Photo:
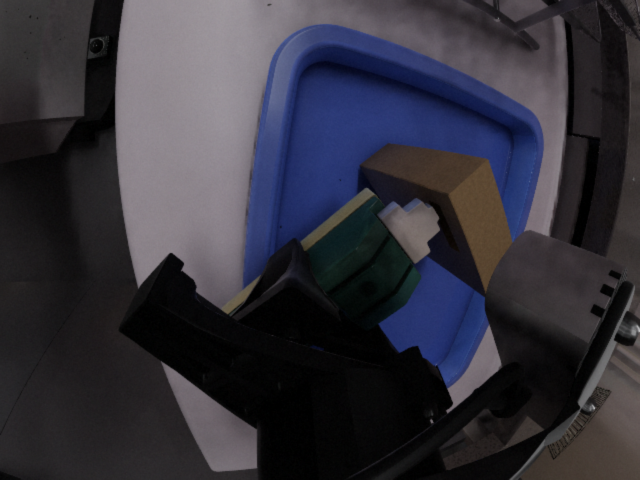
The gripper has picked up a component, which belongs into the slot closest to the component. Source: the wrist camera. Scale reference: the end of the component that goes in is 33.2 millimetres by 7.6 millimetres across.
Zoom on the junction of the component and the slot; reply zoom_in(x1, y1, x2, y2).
zoom_in(300, 130, 510, 340)
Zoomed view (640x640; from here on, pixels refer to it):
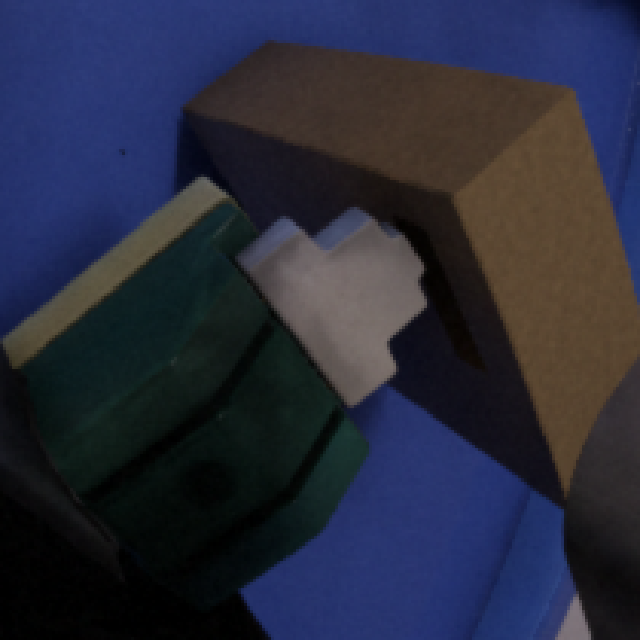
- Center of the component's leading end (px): (405,244)
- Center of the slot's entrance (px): (442,297)
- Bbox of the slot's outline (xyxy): [390, 214, 488, 374]
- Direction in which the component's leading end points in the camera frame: [0.76, -0.62, -0.17]
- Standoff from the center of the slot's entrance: 2.8 mm
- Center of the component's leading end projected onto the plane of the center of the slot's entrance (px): (417,234)
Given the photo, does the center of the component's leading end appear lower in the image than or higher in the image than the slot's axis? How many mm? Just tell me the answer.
10.9 mm higher
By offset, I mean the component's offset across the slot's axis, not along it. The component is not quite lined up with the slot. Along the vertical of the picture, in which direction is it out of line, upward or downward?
Upward
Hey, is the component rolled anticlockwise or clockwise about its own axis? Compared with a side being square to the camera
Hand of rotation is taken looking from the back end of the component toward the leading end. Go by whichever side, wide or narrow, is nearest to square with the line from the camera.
Clockwise
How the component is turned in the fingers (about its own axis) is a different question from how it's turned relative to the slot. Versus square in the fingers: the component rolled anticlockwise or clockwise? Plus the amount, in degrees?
6° anticlockwise
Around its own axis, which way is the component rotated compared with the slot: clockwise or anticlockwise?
Anticlockwise
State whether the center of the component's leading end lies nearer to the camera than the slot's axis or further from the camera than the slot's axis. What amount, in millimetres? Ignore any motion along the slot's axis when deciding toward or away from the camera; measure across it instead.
10.3 mm nearer
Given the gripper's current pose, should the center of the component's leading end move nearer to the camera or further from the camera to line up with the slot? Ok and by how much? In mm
10.3 mm further
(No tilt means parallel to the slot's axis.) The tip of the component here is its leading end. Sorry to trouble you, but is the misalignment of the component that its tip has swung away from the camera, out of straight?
No
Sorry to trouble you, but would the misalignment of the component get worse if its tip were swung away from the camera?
No
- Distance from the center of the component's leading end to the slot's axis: 15.0 mm
